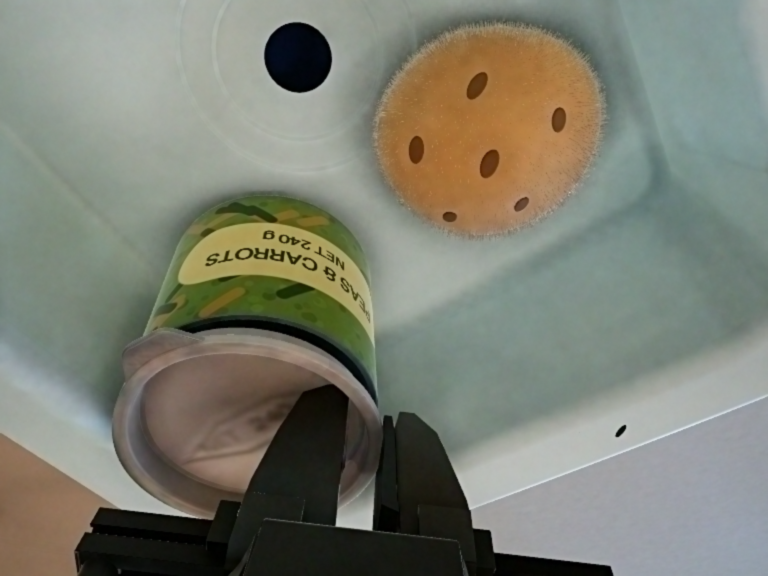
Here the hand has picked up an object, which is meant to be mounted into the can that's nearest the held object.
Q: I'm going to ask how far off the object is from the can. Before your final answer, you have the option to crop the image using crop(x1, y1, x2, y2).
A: crop(30, 186, 420, 576)
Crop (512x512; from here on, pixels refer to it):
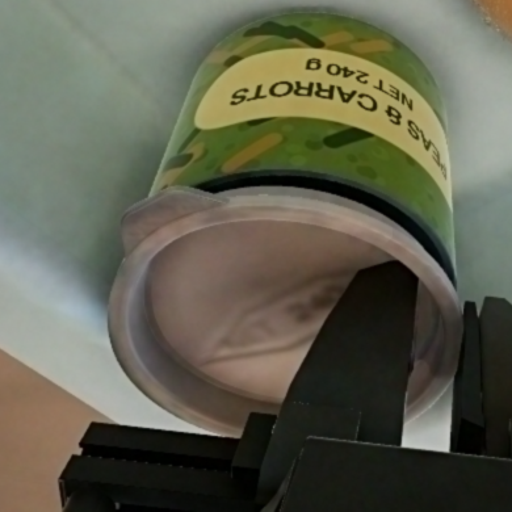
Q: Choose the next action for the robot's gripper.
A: It's lined up and straight, so guide it straight in.
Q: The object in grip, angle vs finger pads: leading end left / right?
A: Left
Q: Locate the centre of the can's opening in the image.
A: (294, 294)
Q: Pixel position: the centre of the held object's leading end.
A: (295, 303)
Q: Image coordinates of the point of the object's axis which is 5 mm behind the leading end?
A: (291, 323)
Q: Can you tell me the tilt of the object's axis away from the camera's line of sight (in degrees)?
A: 47
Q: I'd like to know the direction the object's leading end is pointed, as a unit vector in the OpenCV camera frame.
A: [-0.04, -0.58, 0.82]
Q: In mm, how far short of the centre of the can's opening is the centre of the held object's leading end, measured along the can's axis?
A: 2 mm
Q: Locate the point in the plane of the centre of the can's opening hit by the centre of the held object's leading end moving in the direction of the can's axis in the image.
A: (296, 293)
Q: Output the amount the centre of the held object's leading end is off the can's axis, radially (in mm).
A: 0
